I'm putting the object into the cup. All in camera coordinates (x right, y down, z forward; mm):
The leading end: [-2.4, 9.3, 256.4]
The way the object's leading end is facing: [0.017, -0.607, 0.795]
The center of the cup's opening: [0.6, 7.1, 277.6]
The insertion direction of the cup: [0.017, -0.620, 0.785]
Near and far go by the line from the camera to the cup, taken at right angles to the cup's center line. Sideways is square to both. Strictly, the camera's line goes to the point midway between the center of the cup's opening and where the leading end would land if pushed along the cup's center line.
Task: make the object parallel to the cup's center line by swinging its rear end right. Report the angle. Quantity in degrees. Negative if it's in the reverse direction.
0.0
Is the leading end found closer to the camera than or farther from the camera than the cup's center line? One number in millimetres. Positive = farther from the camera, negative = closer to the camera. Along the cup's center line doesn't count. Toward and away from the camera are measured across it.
-11.4
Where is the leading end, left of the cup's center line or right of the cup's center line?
Left
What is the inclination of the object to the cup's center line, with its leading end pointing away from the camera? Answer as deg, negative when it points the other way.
0.9
